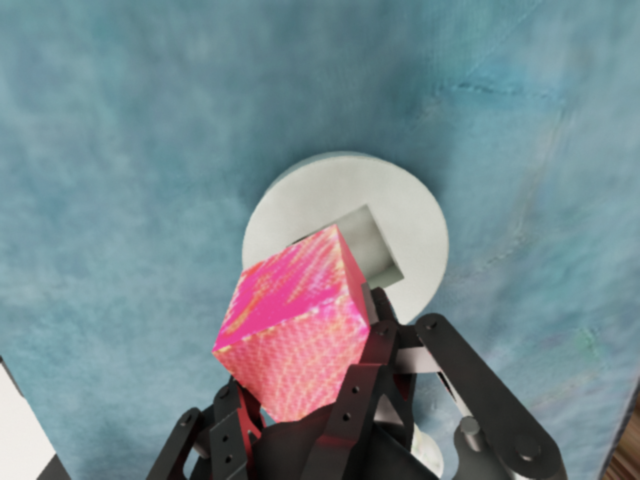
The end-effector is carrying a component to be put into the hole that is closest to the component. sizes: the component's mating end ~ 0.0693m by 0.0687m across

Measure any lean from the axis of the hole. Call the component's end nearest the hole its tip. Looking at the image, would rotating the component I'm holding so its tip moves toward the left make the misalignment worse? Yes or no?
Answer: No
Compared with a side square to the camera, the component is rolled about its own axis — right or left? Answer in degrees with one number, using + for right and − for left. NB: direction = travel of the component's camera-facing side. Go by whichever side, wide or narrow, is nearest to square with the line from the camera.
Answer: -27
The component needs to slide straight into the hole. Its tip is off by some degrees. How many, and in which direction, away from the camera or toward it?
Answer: 4 degrees, toward the camera.
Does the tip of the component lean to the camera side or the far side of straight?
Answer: It leans to the camera side, by 4°.
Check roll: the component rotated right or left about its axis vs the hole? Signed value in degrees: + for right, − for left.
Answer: 0
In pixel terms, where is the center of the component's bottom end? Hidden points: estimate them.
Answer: (313, 287)
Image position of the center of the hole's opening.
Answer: (347, 262)
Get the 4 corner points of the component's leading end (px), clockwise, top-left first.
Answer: (240, 270), (335, 222), (379, 303), (294, 340)
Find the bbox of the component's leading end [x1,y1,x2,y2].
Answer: [240, 222, 379, 340]
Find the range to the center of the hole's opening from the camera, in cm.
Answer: 23.3 cm
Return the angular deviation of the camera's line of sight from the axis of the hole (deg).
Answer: 27°
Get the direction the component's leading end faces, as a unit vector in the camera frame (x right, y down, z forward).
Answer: [-0.03, -0.43, 0.90]
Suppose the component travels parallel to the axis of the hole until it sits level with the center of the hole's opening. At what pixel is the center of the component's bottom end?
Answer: (311, 265)
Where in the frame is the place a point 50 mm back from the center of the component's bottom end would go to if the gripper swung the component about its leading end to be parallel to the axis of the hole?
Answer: (316, 336)
